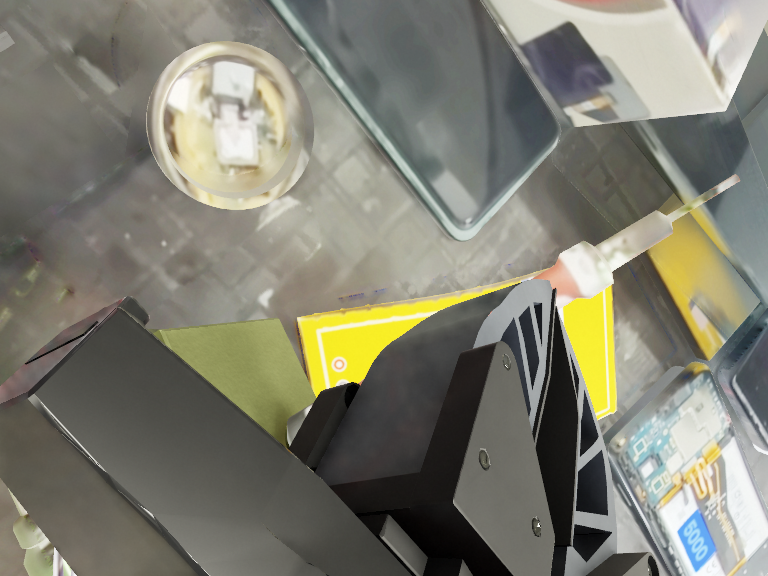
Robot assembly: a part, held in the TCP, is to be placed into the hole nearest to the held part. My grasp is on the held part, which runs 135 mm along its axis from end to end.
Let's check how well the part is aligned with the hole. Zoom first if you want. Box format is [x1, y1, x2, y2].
[240, 420, 340, 520]
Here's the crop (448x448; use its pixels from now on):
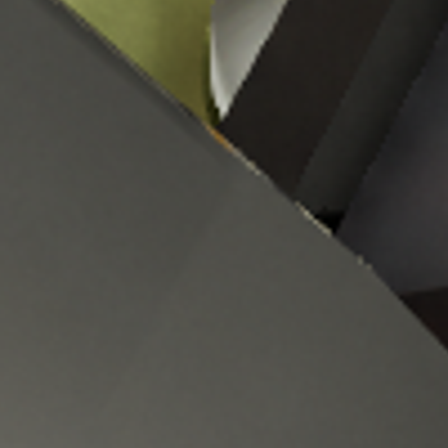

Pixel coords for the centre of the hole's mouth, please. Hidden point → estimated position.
(282, 118)

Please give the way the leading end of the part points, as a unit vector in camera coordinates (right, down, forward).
[-0.84, 0.53, 0.14]

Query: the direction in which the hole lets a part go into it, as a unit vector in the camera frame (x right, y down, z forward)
[-0.81, 0.48, 0.33]

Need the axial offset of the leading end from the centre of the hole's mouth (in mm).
2.1

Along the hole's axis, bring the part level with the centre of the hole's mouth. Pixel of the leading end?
(223, 126)

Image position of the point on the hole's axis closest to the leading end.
(307, 106)

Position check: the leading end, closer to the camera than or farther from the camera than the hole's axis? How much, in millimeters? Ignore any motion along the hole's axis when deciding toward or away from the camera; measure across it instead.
6.4 mm closer

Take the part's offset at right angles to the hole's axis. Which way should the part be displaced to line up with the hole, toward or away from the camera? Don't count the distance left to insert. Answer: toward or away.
away

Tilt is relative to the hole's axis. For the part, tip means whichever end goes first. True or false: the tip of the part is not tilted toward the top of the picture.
True

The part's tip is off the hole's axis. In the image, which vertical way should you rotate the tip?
Up

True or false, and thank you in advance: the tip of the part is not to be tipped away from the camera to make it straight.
False

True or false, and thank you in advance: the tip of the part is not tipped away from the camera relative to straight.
True

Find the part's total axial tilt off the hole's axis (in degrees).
11
